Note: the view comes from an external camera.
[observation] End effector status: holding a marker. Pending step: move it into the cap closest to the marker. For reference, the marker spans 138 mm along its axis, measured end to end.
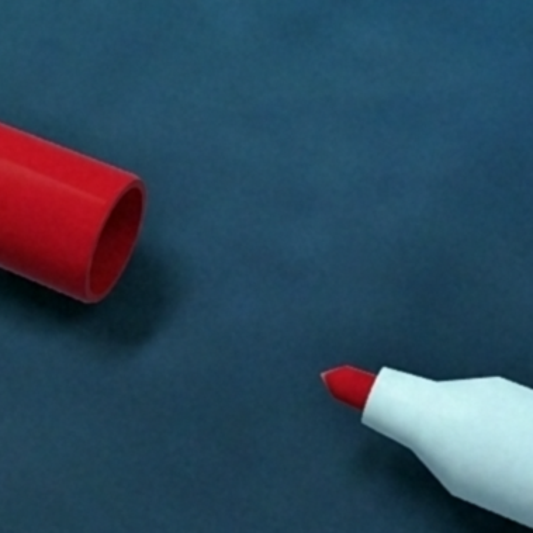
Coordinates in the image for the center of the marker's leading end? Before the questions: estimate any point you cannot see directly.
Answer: x=319, y=373

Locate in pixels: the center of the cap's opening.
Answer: x=116, y=241

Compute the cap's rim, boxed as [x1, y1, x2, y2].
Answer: [89, 187, 142, 294]

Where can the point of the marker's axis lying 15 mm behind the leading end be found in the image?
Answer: x=445, y=423

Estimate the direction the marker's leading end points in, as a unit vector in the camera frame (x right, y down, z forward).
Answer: [-0.88, -0.35, 0.31]

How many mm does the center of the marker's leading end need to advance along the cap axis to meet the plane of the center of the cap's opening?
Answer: 30 mm

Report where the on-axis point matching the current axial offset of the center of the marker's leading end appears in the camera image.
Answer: x=343, y=332

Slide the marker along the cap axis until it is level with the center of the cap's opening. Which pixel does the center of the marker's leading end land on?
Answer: x=87, y=277

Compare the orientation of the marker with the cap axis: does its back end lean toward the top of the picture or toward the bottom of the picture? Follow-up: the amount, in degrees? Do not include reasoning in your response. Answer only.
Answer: up, 1 deg

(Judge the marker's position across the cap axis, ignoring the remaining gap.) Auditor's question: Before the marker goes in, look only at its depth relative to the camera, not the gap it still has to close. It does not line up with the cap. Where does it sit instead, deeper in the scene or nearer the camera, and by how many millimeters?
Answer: Nearer the camera, 6 mm
